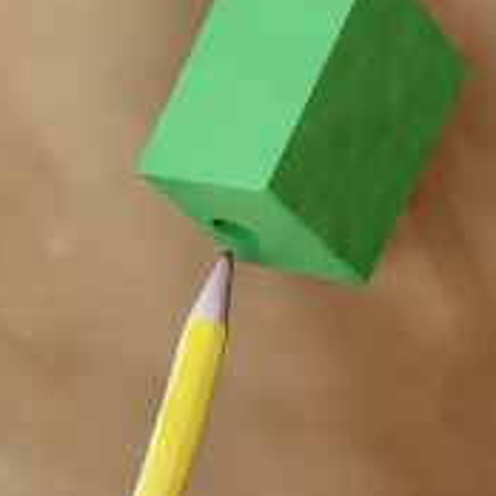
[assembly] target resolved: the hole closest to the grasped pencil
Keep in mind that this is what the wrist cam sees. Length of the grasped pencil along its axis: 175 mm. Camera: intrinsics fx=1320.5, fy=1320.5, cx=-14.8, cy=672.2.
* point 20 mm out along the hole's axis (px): [181, 346]
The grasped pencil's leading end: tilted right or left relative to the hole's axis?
left
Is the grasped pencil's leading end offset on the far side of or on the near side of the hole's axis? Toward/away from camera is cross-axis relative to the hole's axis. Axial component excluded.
far side
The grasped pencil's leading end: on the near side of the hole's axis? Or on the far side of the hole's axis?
far side
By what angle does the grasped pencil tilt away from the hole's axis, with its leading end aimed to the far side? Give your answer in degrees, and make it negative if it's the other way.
+25
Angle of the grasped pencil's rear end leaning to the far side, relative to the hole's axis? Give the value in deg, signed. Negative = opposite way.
-25
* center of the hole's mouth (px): [235, 231]
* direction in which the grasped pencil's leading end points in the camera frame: [0.30, -0.89, 0.33]
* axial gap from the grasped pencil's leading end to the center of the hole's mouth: 2.2 mm
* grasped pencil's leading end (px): [228, 253]
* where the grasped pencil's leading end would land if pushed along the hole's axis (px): [234, 240]
